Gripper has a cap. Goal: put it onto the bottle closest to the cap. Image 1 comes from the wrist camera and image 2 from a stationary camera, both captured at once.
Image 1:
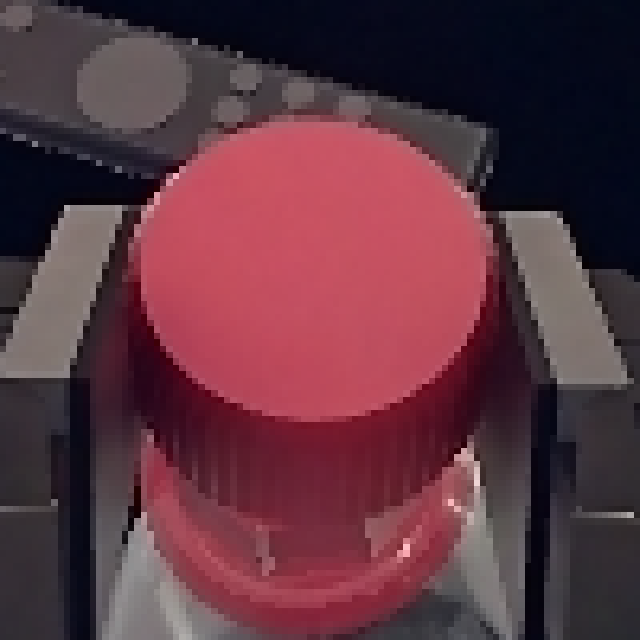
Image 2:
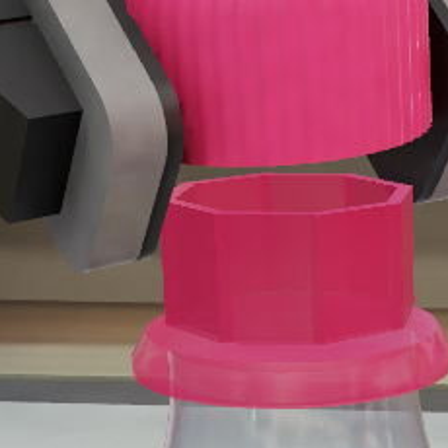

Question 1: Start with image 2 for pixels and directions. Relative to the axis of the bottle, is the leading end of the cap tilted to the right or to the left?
Right
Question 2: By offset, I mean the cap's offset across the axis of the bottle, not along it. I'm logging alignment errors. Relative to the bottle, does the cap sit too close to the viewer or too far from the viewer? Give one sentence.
It sits too close to the viewer.
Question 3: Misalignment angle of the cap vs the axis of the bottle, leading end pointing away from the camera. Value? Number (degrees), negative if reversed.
5
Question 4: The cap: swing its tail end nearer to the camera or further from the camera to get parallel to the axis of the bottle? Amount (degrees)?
5° further
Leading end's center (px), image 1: (311, 357)
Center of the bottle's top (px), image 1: (295, 396)
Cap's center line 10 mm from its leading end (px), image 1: (312, 298)
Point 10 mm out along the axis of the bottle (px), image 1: (286, 349)
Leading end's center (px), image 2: (272, 127)
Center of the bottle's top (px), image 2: (288, 192)
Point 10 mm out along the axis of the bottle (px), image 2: (284, 88)
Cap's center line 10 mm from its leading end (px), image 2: (265, 21)
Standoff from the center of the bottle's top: 7 mm
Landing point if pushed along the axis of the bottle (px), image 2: (275, 195)
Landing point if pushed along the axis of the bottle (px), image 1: (315, 388)
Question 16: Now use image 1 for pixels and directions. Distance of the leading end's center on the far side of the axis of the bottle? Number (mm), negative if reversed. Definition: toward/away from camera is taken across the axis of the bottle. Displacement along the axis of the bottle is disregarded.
0
